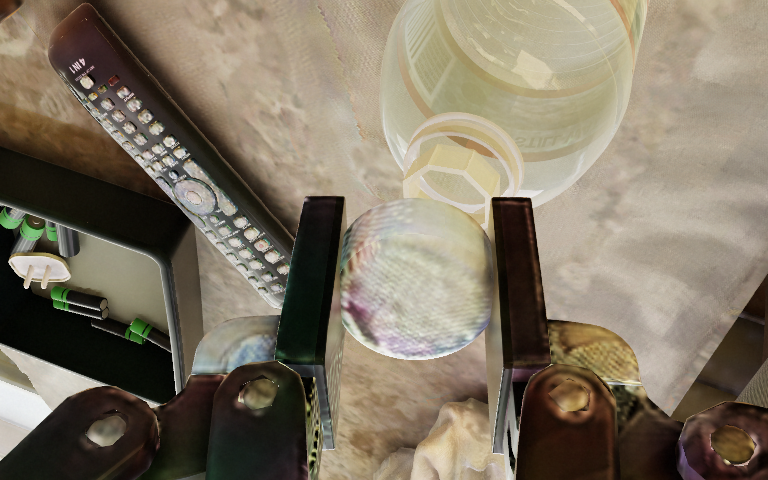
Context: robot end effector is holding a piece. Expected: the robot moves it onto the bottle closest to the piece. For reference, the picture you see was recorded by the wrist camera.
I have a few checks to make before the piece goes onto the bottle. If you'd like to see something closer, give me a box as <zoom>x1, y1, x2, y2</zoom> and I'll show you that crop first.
<zoom>280, 0, 750, 470</zoom>
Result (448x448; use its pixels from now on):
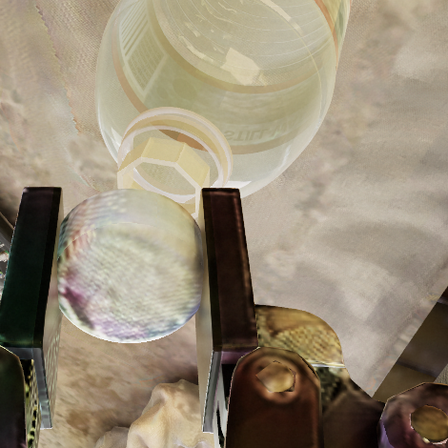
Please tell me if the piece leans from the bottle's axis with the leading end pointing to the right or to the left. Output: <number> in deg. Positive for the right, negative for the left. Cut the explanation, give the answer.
-14
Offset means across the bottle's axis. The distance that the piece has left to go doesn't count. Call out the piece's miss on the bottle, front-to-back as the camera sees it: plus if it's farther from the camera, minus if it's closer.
-20.8 mm
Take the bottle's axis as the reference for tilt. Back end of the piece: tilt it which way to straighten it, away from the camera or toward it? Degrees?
Away from the camera, 14°
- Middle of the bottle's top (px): (158,194)
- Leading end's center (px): (129,251)
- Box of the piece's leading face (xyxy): [54, 187, 204, 308]
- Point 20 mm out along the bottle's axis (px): (132,252)
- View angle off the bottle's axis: 43 degrees
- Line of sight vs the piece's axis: 36 degrees
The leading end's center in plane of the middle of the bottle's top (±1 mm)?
No
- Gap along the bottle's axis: 39.1 mm
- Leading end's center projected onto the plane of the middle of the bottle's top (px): (186,127)
